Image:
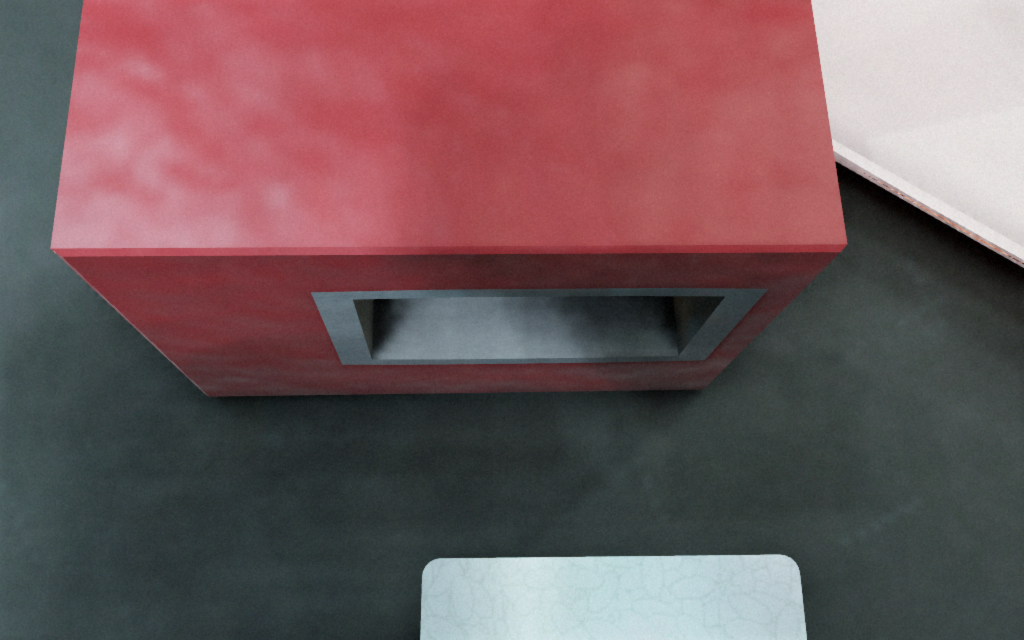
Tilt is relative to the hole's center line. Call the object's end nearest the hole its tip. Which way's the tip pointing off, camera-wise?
Away from the camera.
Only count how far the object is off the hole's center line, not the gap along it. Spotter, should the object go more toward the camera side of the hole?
Yes
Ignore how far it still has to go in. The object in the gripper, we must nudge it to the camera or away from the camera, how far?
To the camera, 3.2 mm.
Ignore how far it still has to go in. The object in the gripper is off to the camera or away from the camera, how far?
Away from the camera, 3.2 mm.
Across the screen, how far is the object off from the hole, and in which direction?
6.9 mm to the right
